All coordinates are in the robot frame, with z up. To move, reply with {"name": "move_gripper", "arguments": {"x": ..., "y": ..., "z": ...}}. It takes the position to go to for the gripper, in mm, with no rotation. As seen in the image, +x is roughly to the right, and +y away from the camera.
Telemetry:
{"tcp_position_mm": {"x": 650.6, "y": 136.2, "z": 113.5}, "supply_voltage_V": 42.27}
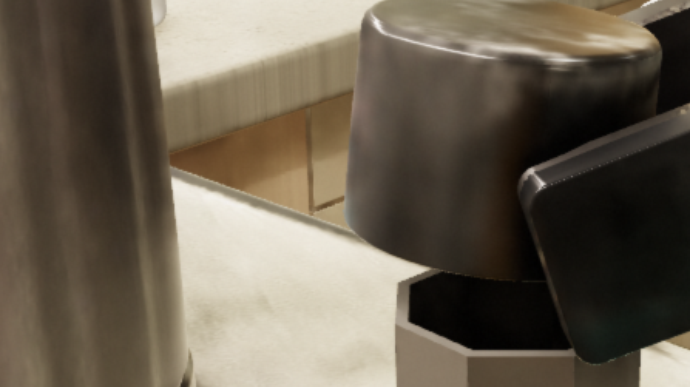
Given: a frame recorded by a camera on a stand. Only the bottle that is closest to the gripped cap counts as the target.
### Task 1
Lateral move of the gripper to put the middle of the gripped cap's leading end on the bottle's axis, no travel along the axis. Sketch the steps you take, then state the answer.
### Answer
Now at {"x": 650.6, "y": 136.2, "z": 113.5}
Move by {"x": 2.3, "y": -6.4, "z": 0.0}
x: 650.6 + 2.3 = 652.9
y: 136.2 - 6.4 = 129.8
z: 113.5 + 0.0 = 113.5
=> {"name": "move_gripper", "arguments": {"x": 652.9, "y": 129.8, "z": 113.5}}
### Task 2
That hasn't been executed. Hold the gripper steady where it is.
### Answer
{"name": "move_gripper", "arguments": {"x": 650.6, "y": 136.2, "z": 113.5}}
